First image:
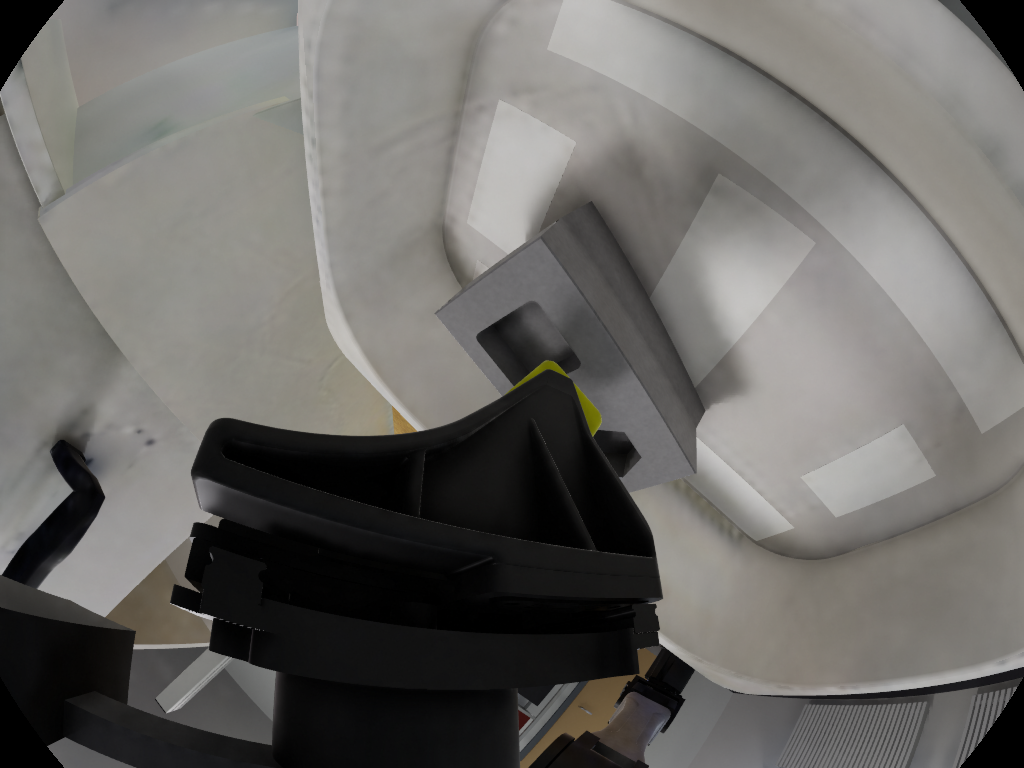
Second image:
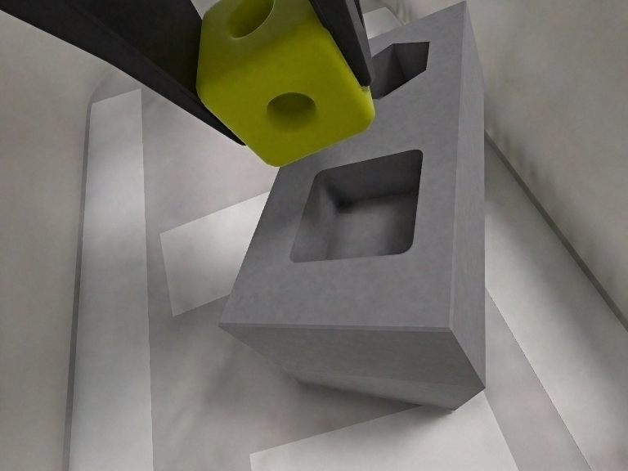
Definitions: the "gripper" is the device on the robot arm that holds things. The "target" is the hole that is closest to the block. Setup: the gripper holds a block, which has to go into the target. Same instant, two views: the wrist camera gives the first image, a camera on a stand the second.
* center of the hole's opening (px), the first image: (527, 350)
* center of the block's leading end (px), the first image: (553, 406)
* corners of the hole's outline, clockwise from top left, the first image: (473, 336), (534, 297), (583, 366), (521, 395)
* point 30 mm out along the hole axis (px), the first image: (503, 388)
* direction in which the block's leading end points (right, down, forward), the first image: [0.49, -0.40, 0.77]
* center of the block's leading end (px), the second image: (318, 110)
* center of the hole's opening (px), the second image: (355, 205)
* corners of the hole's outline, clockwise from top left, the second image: (316, 171), (424, 147), (411, 253), (286, 263)
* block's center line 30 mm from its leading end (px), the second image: (257, 25)
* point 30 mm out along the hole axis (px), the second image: (303, 125)
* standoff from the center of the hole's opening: 20 mm
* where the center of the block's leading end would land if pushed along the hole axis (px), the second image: (347, 159)
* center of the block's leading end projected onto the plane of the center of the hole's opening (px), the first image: (565, 379)
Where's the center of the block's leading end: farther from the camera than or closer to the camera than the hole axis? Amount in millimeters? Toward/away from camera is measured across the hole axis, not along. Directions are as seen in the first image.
farther, 5 mm
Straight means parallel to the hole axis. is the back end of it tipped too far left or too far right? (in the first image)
left
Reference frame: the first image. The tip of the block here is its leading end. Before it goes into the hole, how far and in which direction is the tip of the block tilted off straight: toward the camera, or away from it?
4° away from the camera
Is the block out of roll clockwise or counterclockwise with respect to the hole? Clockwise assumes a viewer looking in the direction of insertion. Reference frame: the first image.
counterclockwise
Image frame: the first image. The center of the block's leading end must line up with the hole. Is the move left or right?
left
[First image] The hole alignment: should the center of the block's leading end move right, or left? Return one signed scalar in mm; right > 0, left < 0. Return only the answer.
-21
